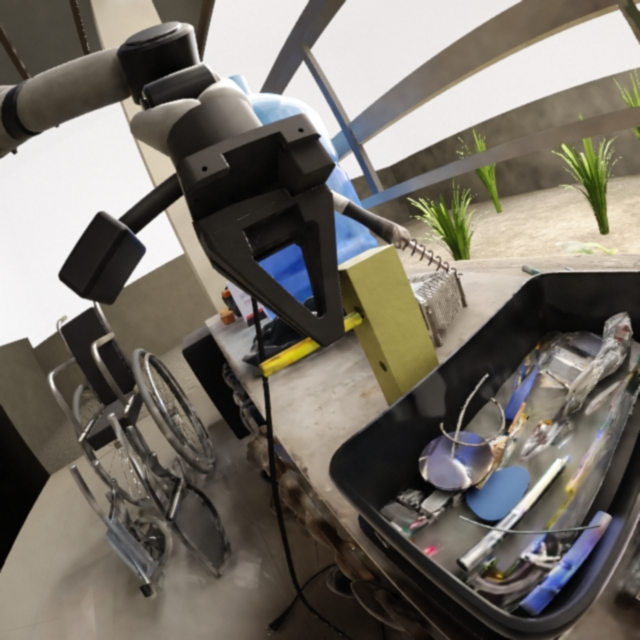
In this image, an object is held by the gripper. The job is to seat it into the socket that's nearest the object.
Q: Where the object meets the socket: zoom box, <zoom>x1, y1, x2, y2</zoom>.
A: <zoom>300, 260, 400, 360</zoom>
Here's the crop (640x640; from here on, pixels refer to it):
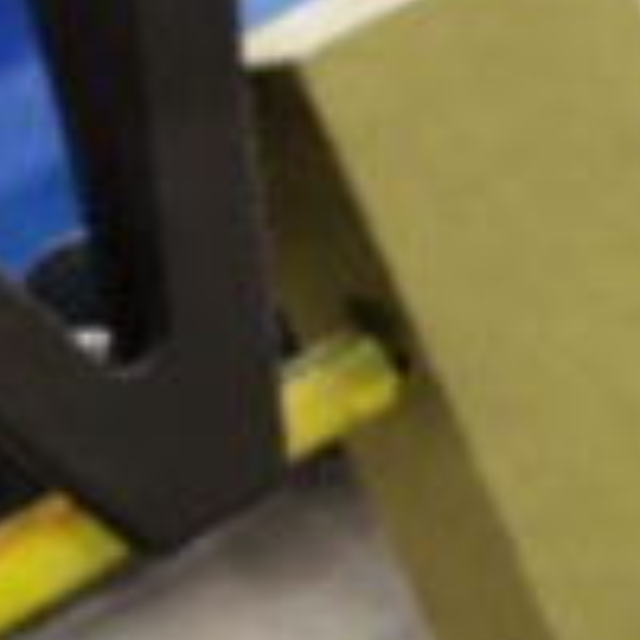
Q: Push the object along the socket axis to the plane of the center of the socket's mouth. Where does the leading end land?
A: (394, 350)
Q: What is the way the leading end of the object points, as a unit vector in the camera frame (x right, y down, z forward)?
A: [0.85, -0.47, 0.25]
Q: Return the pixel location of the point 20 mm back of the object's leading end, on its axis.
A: (184, 470)
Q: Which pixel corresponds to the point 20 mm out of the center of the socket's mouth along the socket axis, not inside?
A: (192, 447)
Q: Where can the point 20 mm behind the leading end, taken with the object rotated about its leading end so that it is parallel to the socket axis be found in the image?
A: (187, 474)
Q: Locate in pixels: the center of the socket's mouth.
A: (379, 335)
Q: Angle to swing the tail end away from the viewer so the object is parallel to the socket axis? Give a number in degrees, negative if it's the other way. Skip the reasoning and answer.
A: -0.3
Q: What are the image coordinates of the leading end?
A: (376, 361)
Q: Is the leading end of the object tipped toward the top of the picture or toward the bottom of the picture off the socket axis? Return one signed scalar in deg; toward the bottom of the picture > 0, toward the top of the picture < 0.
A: 1.2
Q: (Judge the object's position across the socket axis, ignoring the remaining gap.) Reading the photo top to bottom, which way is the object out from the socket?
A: Toward the bottom
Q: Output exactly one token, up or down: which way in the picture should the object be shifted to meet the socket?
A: up
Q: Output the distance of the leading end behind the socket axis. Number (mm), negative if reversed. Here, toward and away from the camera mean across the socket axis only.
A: -1.4
